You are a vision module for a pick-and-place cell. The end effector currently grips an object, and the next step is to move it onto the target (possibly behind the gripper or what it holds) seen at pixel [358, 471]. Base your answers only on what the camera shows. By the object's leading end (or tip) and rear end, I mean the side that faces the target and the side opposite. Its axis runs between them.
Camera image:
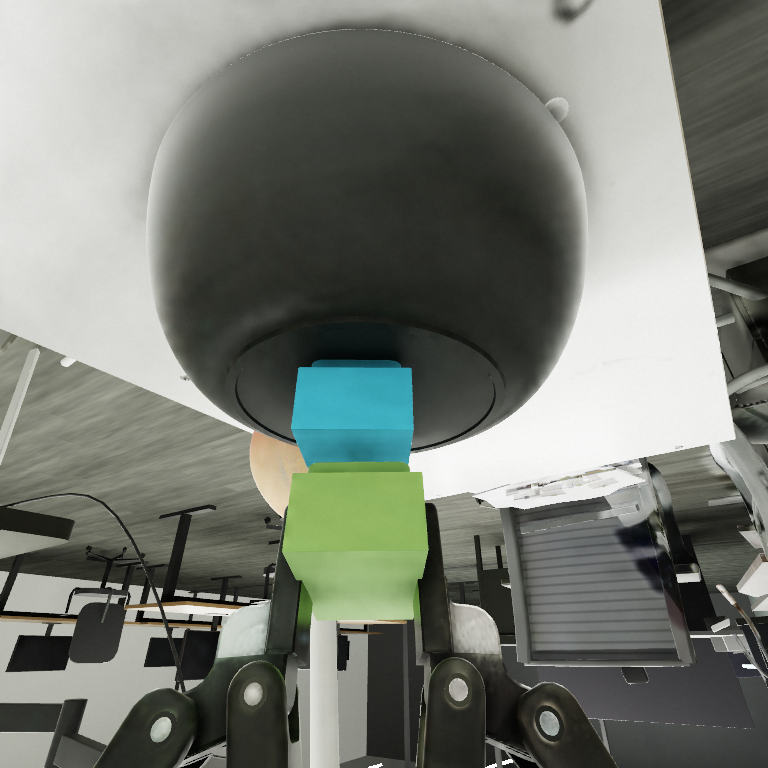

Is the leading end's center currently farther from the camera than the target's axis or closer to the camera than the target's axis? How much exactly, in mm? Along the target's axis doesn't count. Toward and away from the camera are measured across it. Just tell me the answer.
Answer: 1 mm closer
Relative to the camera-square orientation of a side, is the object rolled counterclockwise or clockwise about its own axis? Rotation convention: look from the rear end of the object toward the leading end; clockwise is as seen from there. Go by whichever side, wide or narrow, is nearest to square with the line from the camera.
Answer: counterclockwise
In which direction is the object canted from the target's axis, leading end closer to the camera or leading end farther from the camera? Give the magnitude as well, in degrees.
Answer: 9° farther
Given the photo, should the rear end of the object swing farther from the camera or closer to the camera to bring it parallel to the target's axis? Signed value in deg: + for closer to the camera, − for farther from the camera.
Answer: -9
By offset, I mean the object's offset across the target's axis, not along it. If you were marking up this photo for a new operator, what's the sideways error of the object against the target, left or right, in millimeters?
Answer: Right, 2 mm
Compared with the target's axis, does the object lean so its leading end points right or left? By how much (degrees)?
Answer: 0°
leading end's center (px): (362,509)
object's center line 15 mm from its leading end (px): (361,559)
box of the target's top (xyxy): [289, 429, 414, 500]
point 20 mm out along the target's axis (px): (356,535)
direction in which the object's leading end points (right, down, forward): [-0.01, -0.77, 0.64]
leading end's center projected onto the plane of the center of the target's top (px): (363,471)
